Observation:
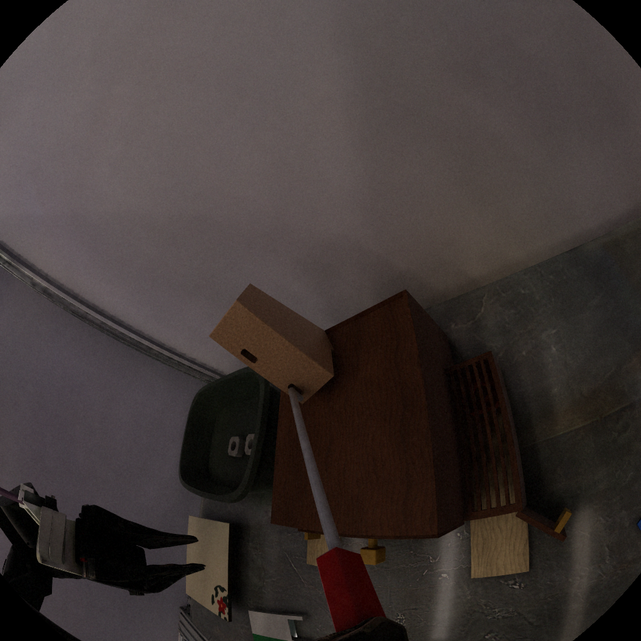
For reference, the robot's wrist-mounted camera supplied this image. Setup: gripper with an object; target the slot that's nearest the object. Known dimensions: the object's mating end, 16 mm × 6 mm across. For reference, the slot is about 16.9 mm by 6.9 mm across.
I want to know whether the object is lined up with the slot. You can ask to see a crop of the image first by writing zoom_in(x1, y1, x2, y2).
zoom_in(230, 350, 330, 450)
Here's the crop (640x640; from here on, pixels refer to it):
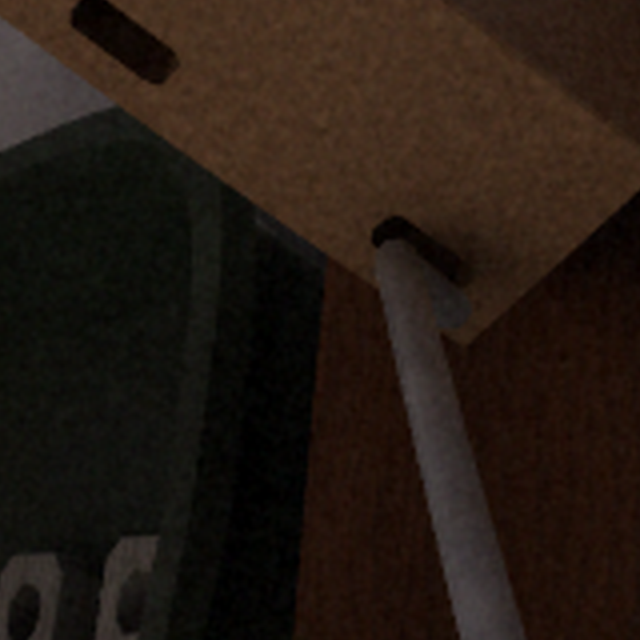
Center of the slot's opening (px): (422, 255)
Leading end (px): (420, 277)
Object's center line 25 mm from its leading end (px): (443, 362)
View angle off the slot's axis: 36°
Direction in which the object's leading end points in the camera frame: [-0.20, -0.22, 0.96]
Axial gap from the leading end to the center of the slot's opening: 5 mm
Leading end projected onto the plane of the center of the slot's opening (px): (422, 255)
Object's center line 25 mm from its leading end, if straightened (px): (410, 388)

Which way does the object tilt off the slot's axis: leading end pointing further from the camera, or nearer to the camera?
Further

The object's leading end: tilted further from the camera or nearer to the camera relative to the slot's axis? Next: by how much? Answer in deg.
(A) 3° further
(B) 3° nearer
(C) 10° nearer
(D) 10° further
D

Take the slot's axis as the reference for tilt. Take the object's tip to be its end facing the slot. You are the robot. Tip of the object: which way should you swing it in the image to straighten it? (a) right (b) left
a

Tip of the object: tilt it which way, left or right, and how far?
9° to the right
